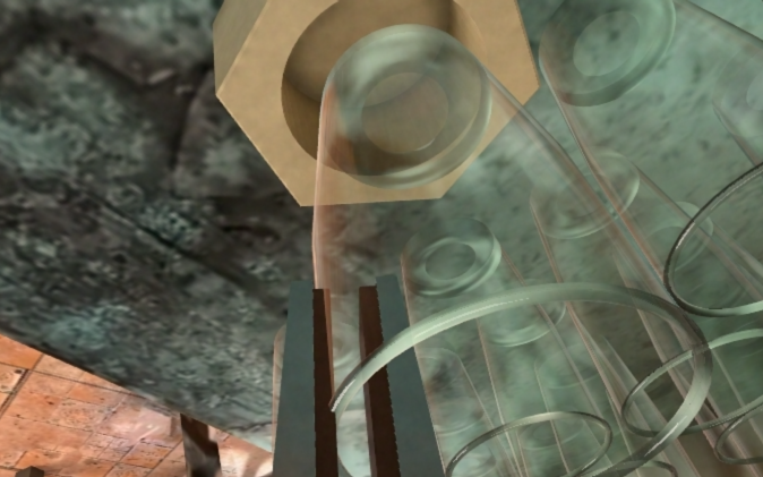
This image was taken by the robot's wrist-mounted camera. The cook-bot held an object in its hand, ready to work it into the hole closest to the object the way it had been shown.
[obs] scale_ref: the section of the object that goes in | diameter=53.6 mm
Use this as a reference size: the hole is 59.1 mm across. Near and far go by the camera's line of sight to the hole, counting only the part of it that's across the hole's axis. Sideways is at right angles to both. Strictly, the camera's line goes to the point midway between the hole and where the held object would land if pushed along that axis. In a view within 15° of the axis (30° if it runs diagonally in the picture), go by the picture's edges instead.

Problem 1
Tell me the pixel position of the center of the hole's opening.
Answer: [385, 91]
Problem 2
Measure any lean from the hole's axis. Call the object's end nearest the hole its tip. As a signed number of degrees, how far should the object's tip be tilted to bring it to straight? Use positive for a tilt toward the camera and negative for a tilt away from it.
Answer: +4.7°
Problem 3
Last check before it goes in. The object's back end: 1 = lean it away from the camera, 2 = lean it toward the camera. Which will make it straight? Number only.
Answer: 1
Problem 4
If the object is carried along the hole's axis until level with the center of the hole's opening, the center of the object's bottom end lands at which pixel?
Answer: [397, 95]
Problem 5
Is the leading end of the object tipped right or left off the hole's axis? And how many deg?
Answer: right, 1.4°
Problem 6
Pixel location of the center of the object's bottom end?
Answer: [401, 104]
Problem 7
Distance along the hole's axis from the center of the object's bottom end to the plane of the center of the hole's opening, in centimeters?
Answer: 0.47 cm
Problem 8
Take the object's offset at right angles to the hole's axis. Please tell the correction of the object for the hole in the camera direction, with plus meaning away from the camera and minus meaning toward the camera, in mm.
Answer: -2.9 mm
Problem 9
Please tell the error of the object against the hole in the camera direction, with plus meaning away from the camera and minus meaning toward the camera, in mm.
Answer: +2.9 mm
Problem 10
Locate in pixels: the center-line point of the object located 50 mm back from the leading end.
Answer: [440, 211]
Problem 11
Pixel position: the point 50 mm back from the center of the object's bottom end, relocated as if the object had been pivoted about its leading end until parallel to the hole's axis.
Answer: [450, 222]
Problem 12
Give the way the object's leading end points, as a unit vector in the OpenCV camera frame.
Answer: [-0.11, -0.67, 0.73]
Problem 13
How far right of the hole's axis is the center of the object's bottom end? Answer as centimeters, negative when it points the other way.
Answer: 0.26
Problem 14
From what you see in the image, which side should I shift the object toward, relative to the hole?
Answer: The left
